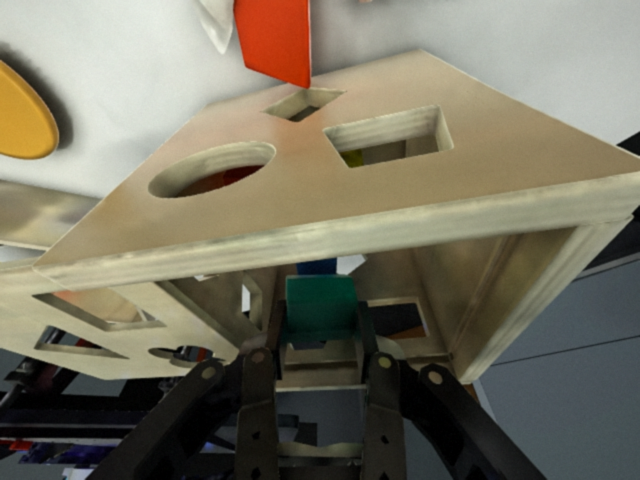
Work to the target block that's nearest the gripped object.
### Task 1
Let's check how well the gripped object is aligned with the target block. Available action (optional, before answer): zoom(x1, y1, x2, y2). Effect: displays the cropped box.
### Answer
zoom(240, 230, 370, 360)
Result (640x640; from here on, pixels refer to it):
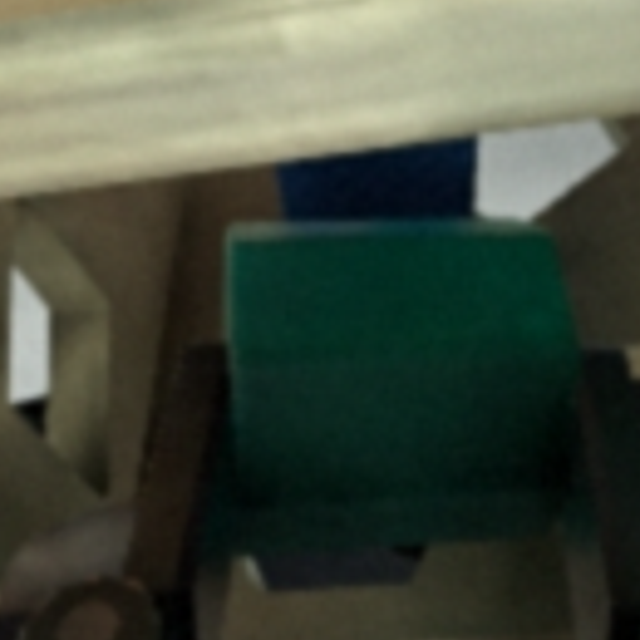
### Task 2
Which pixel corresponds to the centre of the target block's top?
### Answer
(376, 186)
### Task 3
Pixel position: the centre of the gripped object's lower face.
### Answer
(370, 252)
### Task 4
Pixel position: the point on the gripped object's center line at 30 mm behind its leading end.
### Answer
(394, 461)
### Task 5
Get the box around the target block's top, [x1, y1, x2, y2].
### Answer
[265, 119, 481, 245]
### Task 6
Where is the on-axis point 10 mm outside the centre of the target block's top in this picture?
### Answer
(375, 244)
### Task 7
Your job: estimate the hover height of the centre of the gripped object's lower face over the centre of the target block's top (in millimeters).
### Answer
11.2 mm
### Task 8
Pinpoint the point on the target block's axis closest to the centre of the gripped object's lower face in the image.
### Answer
(375, 251)
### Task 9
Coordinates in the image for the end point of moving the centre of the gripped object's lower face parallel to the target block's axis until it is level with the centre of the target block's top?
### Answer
(372, 187)
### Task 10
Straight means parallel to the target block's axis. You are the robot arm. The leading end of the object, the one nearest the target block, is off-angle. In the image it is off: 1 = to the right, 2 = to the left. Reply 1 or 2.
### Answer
2
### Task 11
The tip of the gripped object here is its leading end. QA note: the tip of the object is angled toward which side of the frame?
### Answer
Left
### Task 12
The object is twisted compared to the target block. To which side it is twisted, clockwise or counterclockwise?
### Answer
Clockwise
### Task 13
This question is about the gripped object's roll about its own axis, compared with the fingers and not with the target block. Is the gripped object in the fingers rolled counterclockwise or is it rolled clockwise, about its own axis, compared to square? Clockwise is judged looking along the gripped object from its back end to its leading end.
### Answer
clockwise
